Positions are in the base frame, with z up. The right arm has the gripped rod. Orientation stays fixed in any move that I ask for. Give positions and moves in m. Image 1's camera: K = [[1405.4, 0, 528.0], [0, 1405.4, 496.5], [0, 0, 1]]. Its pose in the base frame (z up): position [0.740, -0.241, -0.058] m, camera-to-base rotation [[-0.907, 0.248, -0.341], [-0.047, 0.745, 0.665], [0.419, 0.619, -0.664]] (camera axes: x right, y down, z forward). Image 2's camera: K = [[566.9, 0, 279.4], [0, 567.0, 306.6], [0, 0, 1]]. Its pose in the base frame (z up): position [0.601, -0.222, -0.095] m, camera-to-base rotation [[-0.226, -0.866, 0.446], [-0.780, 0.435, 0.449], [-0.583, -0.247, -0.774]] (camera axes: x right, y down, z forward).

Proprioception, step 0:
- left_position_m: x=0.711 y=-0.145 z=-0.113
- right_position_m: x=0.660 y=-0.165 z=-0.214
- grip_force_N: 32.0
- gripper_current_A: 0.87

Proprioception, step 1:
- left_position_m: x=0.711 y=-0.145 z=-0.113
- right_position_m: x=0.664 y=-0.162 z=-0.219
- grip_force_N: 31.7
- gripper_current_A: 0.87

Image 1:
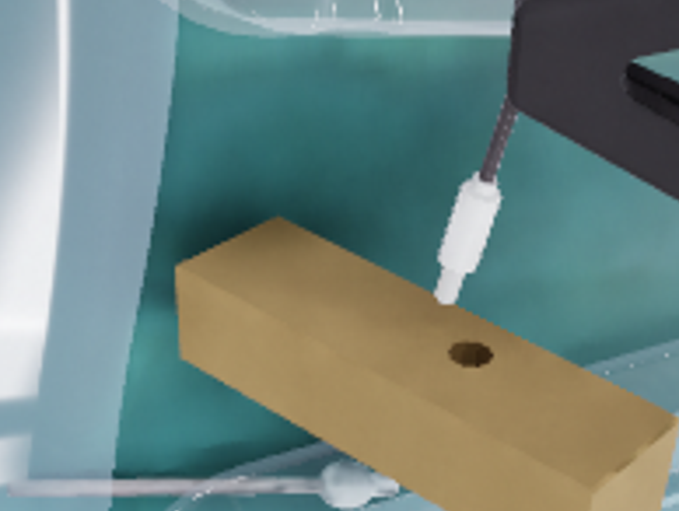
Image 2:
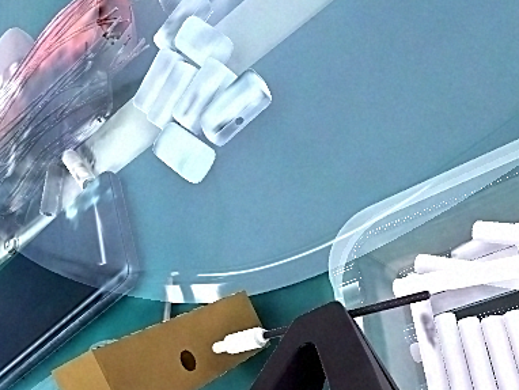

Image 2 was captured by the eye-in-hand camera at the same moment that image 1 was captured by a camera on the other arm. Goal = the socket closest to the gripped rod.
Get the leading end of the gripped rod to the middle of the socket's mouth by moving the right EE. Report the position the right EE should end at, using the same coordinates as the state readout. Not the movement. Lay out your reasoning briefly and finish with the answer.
Now at x=0.664 y=-0.162 z=-0.219
Move by x=-0.002 y=0.007 z=0.005
x: 0.664 - 0.002 = 0.662
y: -0.162 + 0.007 = -0.155
z: -0.219 + 0.005 = -0.214
So: x=0.662 y=-0.155 z=-0.214
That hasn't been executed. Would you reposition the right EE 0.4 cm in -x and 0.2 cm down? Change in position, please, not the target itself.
x=-0.004 y=0.000 z=-0.002
